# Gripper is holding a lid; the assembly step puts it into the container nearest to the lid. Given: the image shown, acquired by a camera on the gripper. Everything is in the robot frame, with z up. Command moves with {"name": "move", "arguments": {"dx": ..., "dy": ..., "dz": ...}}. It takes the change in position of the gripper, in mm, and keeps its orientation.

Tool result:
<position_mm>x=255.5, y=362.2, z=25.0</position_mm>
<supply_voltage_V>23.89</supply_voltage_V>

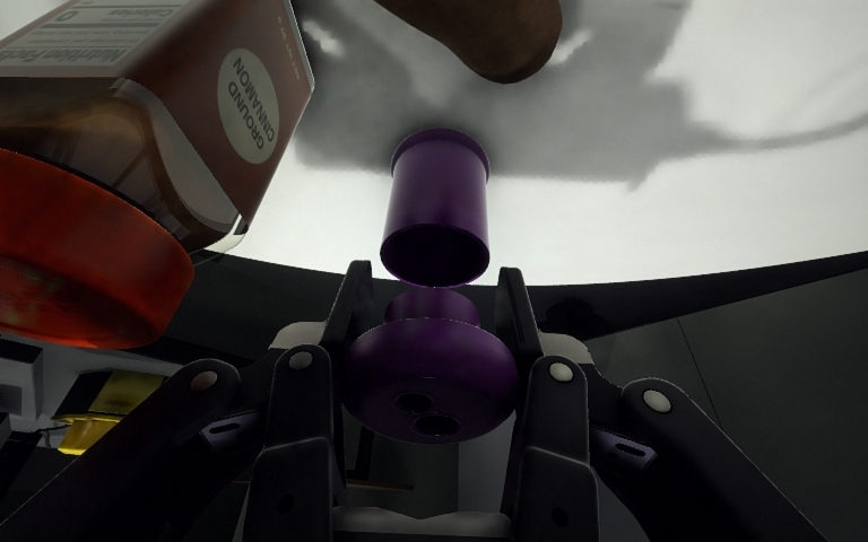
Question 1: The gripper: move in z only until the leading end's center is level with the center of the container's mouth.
{"name": "move", "arguments": {"dx": 0.0, "dy": 0.0, "dz": -32.0}}
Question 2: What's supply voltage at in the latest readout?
23.89 V
